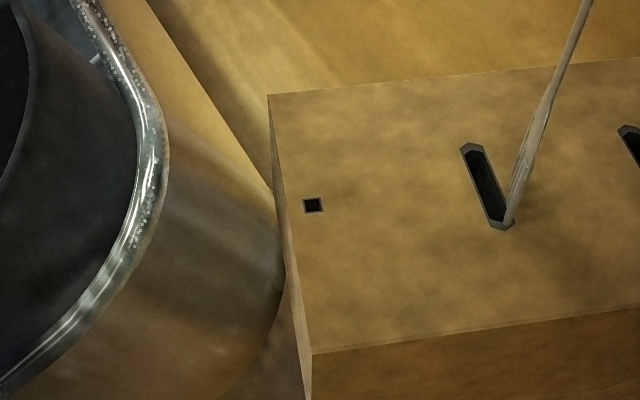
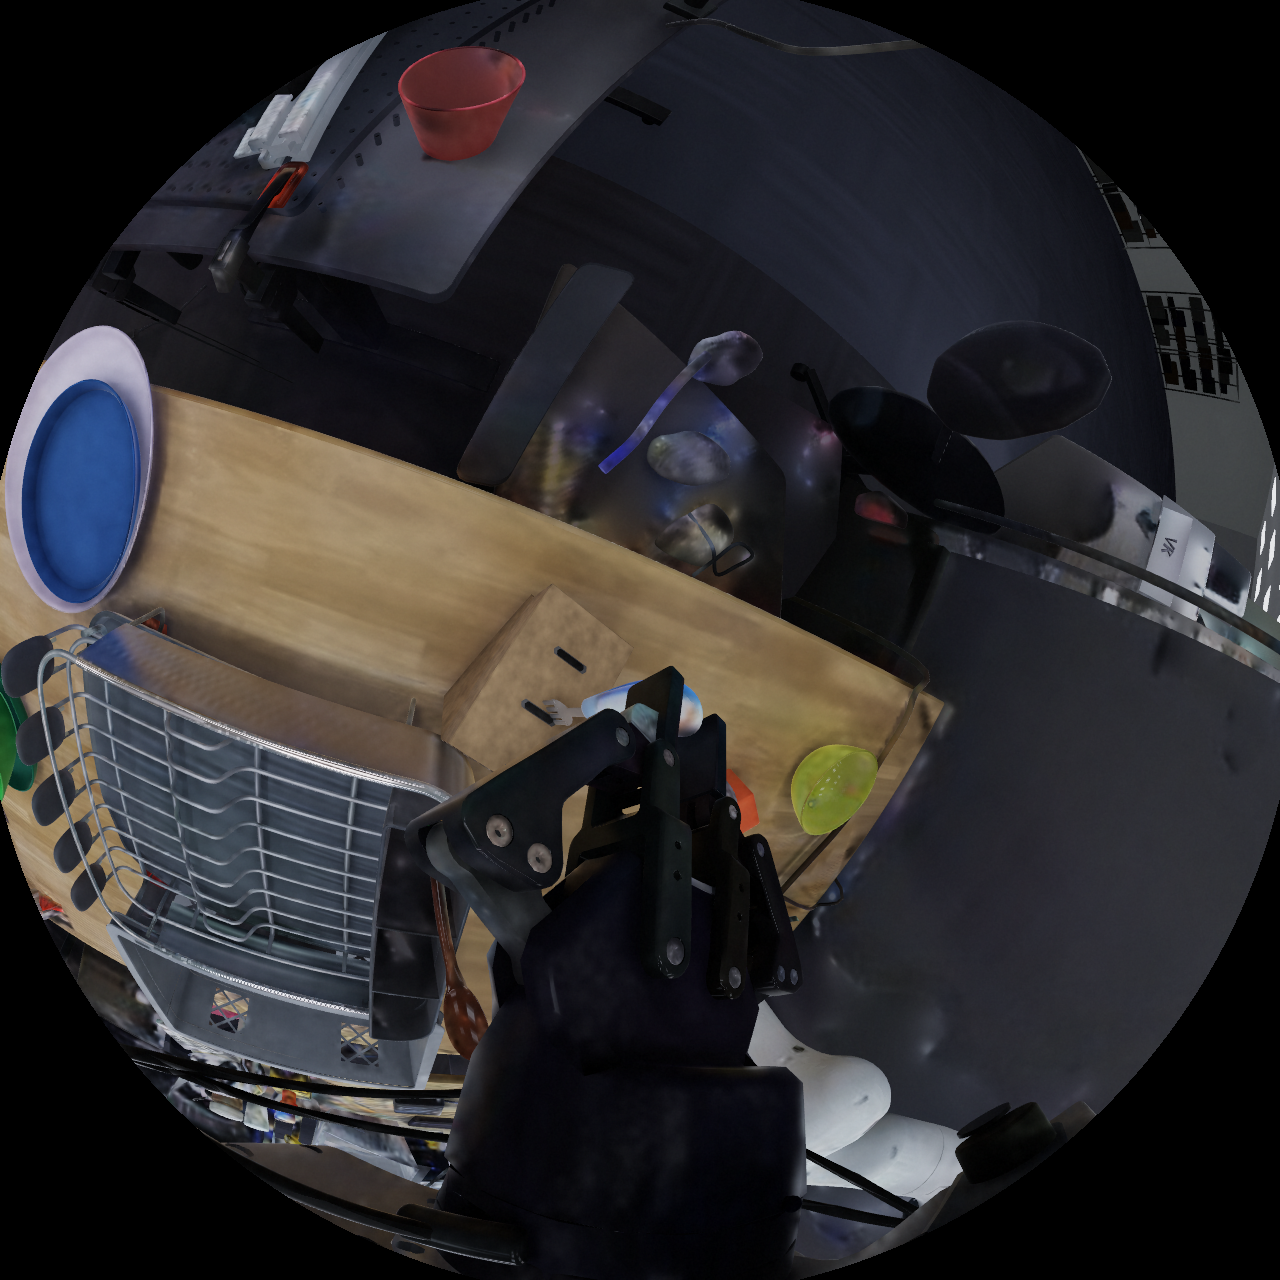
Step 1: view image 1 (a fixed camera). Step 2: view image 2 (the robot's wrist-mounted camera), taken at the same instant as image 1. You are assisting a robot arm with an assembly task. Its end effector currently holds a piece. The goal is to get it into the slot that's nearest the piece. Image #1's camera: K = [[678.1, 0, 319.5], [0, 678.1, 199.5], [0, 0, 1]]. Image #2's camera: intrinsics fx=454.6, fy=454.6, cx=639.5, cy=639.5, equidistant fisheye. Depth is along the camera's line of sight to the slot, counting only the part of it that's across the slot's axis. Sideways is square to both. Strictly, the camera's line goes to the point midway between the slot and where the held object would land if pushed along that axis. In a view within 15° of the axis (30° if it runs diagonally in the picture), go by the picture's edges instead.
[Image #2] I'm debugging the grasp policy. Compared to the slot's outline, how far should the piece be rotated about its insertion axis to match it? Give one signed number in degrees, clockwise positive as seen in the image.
-27°
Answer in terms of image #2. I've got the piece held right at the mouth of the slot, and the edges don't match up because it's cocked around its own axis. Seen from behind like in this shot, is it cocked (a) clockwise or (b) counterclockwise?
a
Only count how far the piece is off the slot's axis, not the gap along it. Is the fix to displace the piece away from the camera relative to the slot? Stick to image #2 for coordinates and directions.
No
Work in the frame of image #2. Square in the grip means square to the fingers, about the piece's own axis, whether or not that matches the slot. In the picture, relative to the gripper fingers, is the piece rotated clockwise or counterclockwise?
It's rotated clockwise.
